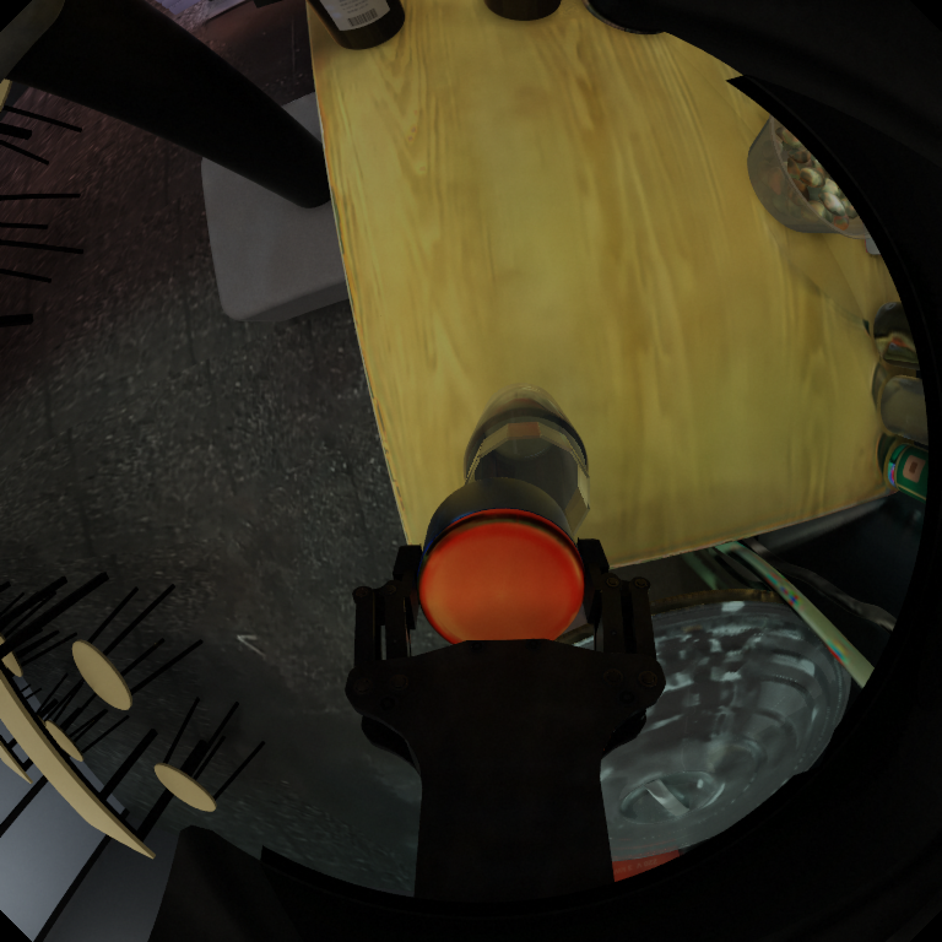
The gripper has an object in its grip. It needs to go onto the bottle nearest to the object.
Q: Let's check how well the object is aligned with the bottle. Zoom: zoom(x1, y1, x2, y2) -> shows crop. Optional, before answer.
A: zoom(320, 350, 660, 690)
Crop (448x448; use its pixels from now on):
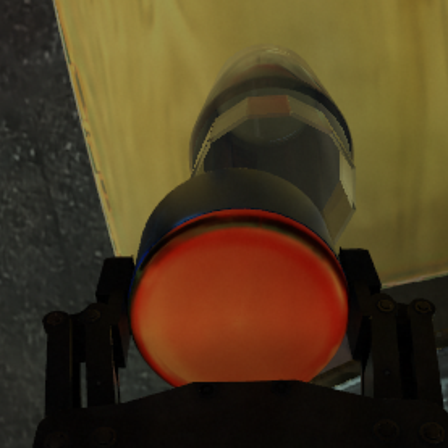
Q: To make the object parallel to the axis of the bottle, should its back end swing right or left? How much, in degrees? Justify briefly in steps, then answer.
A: Leading end at (235, 258)
30 mm back along its center line: (238, 301)
If it were straight, that would be at (230, 304)
The difference has a component of 7.6 px right
At about 3.54 px/mm, that's 7.6 / 3.54 = 2.1 mm
Its back end leans asin(2.1 / 30) = 4° that way, so its leading end points left
So: 4° left
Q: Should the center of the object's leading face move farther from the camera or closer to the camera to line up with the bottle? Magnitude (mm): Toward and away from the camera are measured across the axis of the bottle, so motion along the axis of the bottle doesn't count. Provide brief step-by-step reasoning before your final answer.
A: Leading end at (235, 258), bottle at (273, 194)
Gap along the axis ≈ 9.1 mm
Pushed straight on, it lands at (236, 246)
Its miss has a component of 53.2 px farther from the camera
Scale that way ≈ 2.73 px/mm
Offset = 53.2 / 2.73 = 19.5 mm
So: 19.5 mm closer
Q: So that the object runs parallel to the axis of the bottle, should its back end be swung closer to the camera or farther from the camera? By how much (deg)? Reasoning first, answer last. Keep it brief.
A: If it were straight, the object would be seen about 26° from end-on
It's seen about 24° from end-on
Its back end leans 26 - 24 = 2° closer to the camera, so its leading end points farther from the camera
So: 2° farther
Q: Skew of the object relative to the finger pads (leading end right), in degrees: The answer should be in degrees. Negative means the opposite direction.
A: 0
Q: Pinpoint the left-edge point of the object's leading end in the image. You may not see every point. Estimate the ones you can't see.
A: (139, 258)
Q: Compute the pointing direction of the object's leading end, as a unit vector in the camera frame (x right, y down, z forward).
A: [0.03, -0.25, 0.97]
